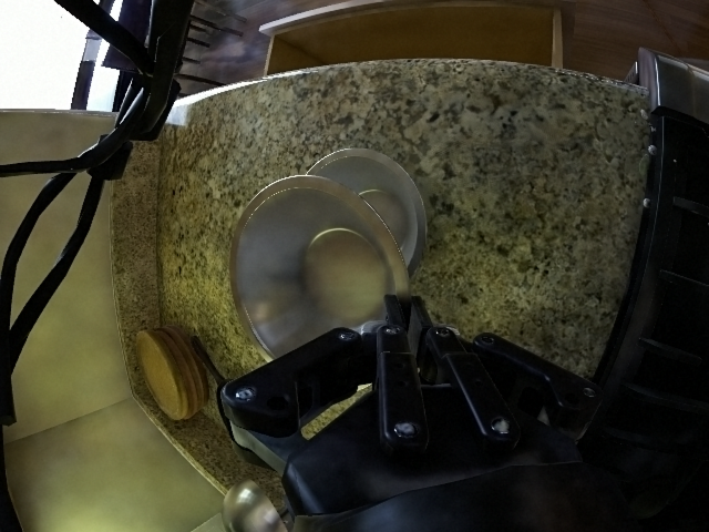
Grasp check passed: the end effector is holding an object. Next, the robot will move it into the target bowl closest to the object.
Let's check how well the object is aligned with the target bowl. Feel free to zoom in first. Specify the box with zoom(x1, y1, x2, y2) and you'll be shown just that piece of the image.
zoom(200, 50, 600, 450)
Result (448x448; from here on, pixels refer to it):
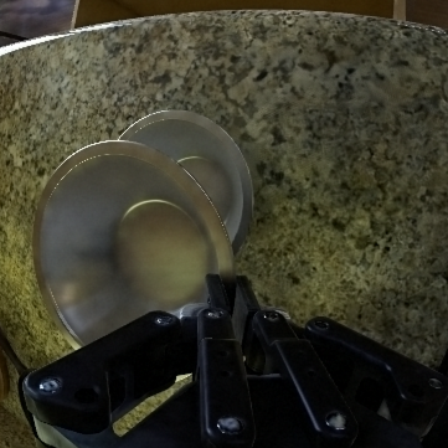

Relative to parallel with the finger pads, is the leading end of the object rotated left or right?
right

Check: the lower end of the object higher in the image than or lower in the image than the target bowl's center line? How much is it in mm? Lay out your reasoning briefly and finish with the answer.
Leading end at [159, 254], target bowl at [166, 198]
Gap along the axis ≈ 46.5 mm
Pushed straight in, it lands at [192, 243]
Its miss has a component of 48.8 px toward the bottom of the picture
Scale that way ≈ 1.3 px/mm
Offset = 48.8 / 1.3 = 37.5 mm
Answer: 37.5 mm lower

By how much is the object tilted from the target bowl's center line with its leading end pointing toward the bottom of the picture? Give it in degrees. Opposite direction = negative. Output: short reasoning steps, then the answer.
Leading end at [159, 254]
30 mm back along its center line: [132, 264]
If it were straight, that would be at [131, 262]
The difference has a component of 1.5 px toward the bottom of the picture
At about 1.7 px/mm, that's 1.5 / 1.7 = 0.9 mm
Its rear end leans asin(0.9 / 30) = 2° that way, so its leading end points toward the top of the picture
Answer: -2

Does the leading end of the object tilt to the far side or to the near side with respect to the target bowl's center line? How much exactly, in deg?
0°

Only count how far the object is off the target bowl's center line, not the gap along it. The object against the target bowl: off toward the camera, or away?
toward the camera

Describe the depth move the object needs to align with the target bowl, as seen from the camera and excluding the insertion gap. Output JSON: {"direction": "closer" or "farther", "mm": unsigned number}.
{"direction": "farther", "mm": 15.5}

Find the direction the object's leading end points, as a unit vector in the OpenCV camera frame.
[0.50, -0.17, 0.85]

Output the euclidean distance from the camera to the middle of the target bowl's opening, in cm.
28.2 cm

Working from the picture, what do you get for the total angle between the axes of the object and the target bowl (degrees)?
2
